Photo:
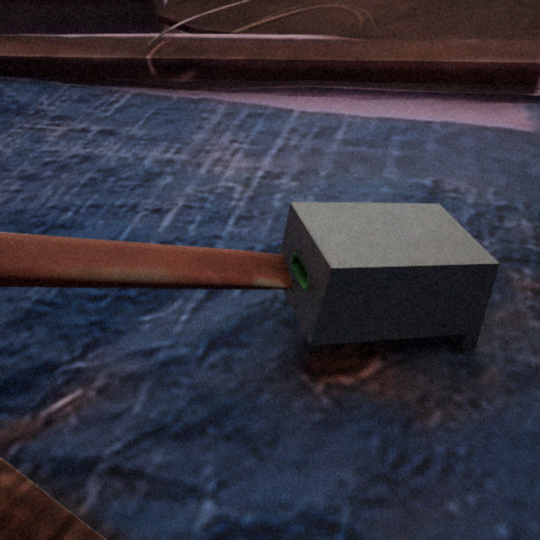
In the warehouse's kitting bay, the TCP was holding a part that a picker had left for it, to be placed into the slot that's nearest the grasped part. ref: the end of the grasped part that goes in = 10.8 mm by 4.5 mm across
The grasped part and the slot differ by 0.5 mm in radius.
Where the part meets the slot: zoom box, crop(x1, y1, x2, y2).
crop(120, 170, 340, 390)
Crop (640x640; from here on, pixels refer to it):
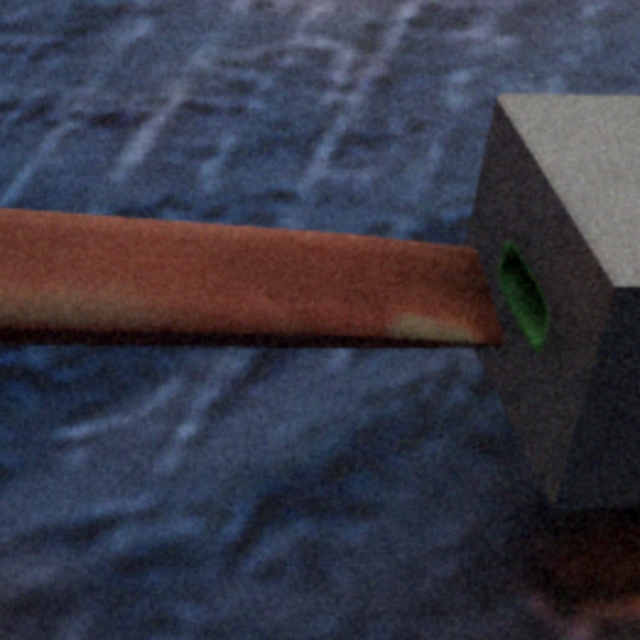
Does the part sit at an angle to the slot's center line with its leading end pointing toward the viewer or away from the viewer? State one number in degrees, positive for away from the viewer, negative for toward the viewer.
15.6
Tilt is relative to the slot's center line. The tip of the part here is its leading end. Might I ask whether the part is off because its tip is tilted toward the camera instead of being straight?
No
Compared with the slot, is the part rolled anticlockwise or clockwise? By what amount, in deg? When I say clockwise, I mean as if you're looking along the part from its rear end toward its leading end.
25.3° clockwise
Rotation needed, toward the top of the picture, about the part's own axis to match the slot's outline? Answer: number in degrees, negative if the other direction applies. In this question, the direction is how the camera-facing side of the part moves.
25.3
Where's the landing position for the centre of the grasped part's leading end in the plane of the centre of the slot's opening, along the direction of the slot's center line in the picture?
(536, 295)
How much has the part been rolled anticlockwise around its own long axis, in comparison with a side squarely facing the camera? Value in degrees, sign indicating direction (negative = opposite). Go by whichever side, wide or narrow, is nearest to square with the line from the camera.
30.5
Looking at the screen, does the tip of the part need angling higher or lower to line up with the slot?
Higher
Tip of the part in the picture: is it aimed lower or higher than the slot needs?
lower
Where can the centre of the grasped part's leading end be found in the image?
(488, 296)
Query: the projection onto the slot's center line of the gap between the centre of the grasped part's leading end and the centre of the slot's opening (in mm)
4.9
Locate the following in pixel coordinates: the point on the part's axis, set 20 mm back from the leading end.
(304, 287)
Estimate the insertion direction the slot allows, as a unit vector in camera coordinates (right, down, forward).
[0.94, -0.03, 0.33]
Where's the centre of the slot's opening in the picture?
(522, 294)
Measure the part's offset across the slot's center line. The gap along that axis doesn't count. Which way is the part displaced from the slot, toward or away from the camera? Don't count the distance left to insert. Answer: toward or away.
toward
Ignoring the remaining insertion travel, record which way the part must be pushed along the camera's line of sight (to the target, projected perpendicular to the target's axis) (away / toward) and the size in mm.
Away, 3.5 mm
